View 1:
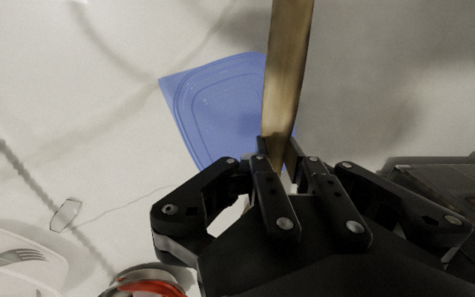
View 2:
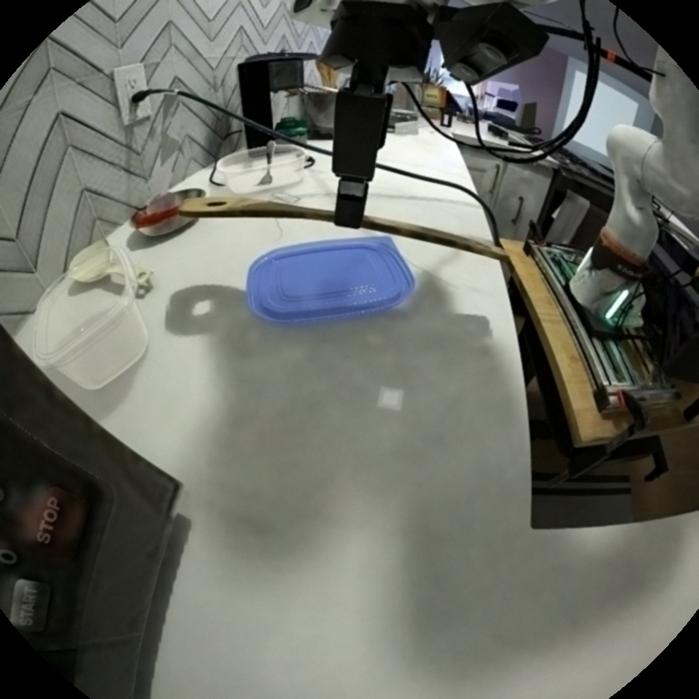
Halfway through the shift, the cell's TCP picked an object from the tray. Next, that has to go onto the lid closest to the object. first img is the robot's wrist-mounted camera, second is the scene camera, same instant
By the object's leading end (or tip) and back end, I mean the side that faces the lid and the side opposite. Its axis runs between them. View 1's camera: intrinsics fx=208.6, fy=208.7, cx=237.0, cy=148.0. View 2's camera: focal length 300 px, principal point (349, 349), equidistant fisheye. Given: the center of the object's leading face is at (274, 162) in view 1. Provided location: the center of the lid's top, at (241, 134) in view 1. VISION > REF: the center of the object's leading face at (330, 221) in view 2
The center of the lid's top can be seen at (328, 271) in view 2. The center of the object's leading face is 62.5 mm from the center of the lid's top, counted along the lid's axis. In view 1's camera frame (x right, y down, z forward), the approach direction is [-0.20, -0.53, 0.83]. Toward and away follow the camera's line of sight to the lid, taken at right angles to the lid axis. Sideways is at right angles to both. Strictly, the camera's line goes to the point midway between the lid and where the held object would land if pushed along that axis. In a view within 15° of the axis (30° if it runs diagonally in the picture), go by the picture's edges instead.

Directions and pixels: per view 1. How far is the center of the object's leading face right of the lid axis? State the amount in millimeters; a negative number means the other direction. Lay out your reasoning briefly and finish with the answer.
Leading end at (274, 162), lid at (241, 134)
Gap along the axis ≈ 62.5 mm
Pushed straight on, it lands at (254, 129)
Its miss has a component of 14.2 px right
Scale that way ≈ 0.91 px/mm
Offset = 14.2 / 0.91 = 15.6 mm
So: 15.6
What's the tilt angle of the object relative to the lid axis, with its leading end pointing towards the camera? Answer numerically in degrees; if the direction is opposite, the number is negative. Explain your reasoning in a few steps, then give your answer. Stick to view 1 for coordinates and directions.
If it were straight, the object would be seen about 42° from end-on
It's seen about 30° from end-on
Its back end leans 42 - 30 = 12° closer to the camera, so its leading end points farther from the camera
So: -12
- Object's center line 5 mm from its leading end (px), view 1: (275, 165)
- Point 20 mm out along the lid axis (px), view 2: (328, 254)
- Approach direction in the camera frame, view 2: [-0.01, 0.63, 0.78]
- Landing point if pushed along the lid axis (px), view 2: (332, 281)
